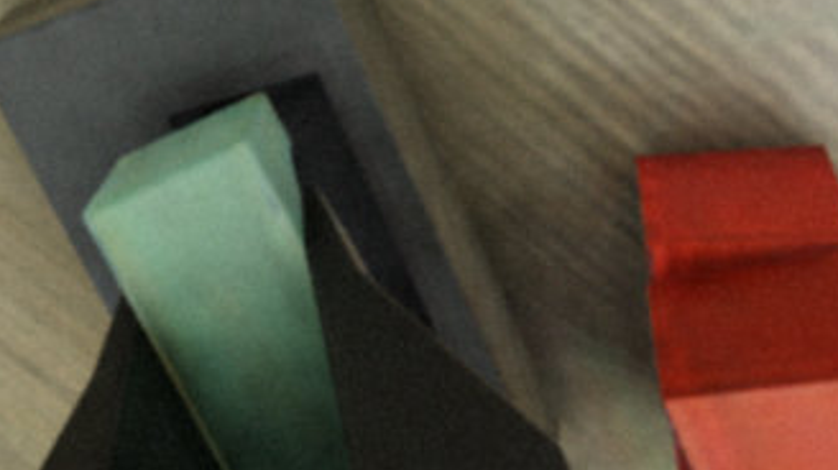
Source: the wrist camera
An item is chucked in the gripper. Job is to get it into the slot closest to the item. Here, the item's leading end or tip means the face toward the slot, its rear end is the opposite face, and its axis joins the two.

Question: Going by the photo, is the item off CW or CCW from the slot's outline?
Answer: It's off 5.8° CCW.
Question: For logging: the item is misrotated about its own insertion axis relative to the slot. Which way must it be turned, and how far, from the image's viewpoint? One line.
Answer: clockwise 5.8 degrees
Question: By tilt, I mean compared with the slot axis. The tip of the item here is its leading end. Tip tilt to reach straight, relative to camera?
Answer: 13.3° toward the camera.
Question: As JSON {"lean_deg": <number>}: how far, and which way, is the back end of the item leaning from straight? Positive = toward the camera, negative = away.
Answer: {"lean_deg": 13.3}
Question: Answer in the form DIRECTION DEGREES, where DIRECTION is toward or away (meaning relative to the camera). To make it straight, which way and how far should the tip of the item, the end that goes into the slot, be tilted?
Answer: toward 13.3
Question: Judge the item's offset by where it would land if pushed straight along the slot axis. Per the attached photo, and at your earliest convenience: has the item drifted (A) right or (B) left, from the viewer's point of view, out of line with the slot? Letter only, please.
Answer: B
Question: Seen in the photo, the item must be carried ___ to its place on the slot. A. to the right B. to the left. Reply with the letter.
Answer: A
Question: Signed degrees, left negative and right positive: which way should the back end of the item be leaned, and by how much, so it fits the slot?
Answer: -2.6°
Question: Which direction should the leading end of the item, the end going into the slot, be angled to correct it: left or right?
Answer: right
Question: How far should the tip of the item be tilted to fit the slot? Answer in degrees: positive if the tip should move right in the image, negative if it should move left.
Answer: +2.6°
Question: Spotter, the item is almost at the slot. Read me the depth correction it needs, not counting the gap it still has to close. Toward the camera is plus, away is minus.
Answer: +1.1 mm
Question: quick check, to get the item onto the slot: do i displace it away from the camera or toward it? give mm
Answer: toward the camera, 1.1 mm
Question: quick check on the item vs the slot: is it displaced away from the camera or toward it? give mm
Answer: away from the camera, 1.1 mm
